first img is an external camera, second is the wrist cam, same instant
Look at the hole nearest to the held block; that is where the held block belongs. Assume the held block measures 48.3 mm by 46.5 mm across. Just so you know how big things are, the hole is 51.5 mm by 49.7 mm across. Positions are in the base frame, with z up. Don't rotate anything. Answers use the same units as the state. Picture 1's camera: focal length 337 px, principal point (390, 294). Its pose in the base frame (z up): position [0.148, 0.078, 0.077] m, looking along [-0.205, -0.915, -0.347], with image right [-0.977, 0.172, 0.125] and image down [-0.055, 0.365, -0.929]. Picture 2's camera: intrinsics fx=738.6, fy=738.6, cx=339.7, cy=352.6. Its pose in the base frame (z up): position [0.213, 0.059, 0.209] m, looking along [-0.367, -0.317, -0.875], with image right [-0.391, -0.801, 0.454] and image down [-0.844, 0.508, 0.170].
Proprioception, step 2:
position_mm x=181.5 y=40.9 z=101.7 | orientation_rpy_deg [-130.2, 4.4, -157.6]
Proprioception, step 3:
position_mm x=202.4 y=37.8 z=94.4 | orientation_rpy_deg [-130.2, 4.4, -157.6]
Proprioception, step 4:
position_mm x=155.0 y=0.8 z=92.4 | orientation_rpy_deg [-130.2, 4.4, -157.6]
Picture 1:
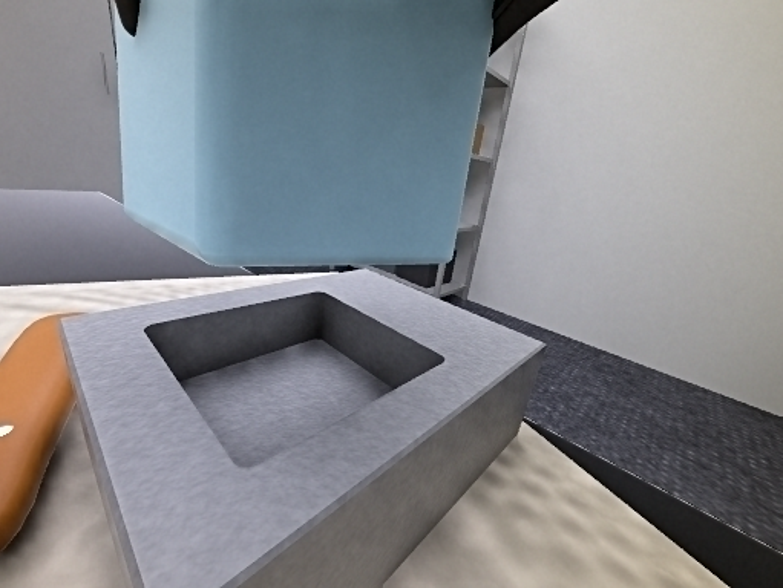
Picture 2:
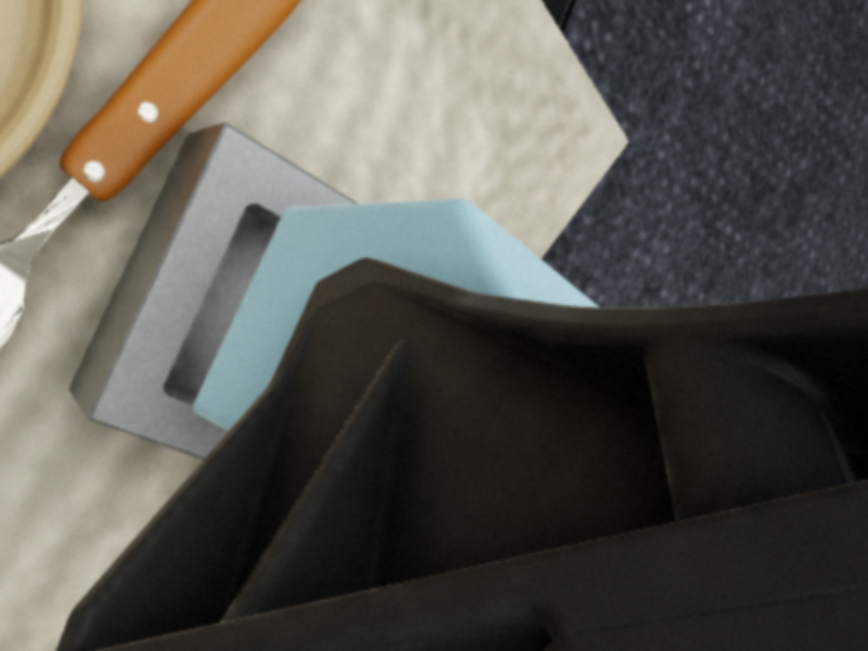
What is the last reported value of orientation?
[-130.2, 4.4, -157.6]
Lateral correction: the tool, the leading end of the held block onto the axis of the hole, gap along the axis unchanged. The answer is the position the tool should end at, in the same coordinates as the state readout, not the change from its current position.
x=152.9 y=-1.8 z=92.4
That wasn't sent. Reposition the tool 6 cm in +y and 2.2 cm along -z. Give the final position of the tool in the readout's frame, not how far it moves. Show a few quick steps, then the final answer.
Now at x=155.0 y=0.8 z=92.4
Move by x=0.0 y=60.0 z=-22.0
x: 155.0 + 0.0 = 155.0
y: 0.8 + 60.0 = 60.8
z: 92.4 - 22.0 = 70.4
So: x=155.0 y=60.8 z=70.4
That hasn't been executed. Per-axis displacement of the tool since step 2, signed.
x=-26.5 y=-40.1 z=-9.3
